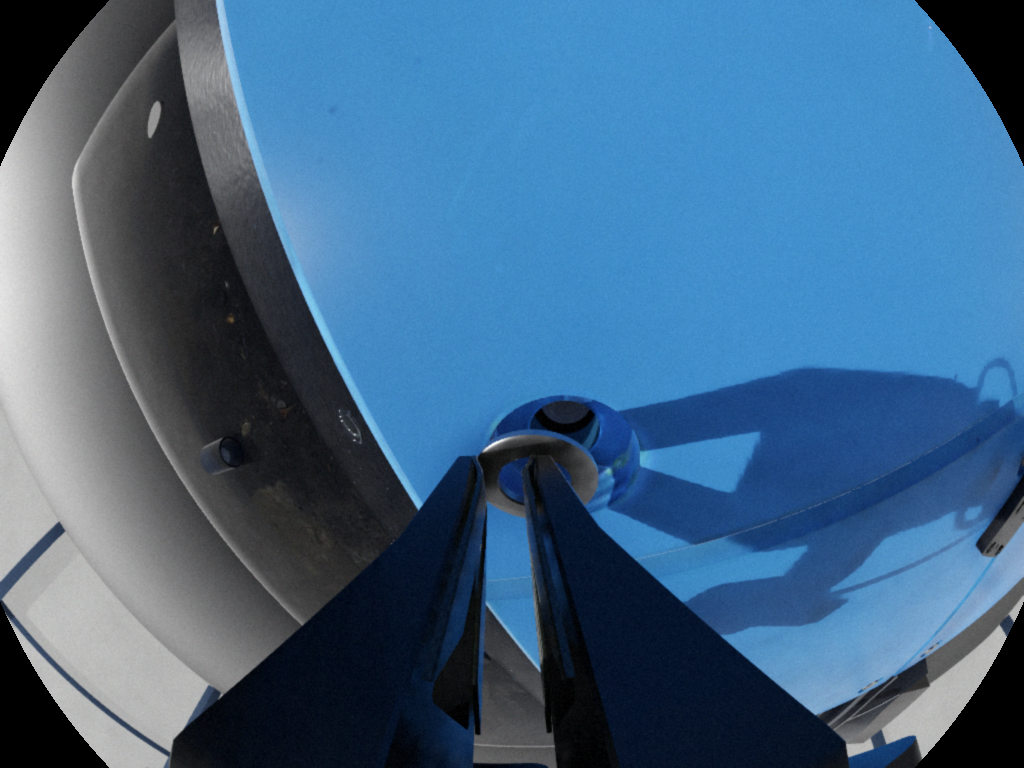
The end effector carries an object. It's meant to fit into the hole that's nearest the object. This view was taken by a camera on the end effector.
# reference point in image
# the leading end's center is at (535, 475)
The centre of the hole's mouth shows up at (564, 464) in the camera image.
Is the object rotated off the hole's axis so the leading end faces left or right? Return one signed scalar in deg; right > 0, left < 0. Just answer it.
0
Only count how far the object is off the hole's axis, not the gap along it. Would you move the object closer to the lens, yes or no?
No
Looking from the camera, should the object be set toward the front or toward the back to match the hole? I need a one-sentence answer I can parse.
It should be set toward the back.
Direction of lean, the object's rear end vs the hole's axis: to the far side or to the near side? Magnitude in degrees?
8 degrees to the far side
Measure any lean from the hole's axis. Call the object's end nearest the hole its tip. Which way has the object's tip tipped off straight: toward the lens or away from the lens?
Toward the lens, by 8°.
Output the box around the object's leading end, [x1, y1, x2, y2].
[474, 428, 598, 512]
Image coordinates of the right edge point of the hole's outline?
(639, 466)
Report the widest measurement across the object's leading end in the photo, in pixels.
124
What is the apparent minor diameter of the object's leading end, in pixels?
84
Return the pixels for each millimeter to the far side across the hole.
3.0
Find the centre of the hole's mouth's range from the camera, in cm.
10.0 cm
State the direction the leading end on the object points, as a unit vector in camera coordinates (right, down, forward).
[0.12, -0.55, 0.82]
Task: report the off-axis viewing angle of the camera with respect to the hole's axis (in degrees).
38
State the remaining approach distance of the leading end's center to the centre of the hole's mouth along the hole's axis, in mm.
8 mm
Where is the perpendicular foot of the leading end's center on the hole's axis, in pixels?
(563, 483)
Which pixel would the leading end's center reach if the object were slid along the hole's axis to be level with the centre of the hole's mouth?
(537, 456)
